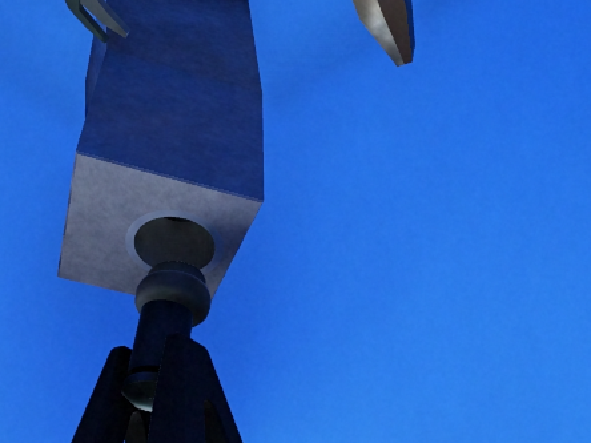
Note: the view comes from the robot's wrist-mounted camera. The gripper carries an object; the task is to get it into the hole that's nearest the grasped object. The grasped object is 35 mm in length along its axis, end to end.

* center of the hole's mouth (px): [174, 246]
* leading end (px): [176, 277]
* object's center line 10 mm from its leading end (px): [172, 307]
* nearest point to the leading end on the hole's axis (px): [171, 271]
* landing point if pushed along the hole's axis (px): [179, 252]
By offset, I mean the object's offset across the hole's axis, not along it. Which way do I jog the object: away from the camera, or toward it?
toward
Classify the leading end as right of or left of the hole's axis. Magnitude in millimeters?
1.5 mm right
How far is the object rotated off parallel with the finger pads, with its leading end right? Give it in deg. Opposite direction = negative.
-0.1
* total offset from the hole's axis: 2.5 mm
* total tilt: 1.6°
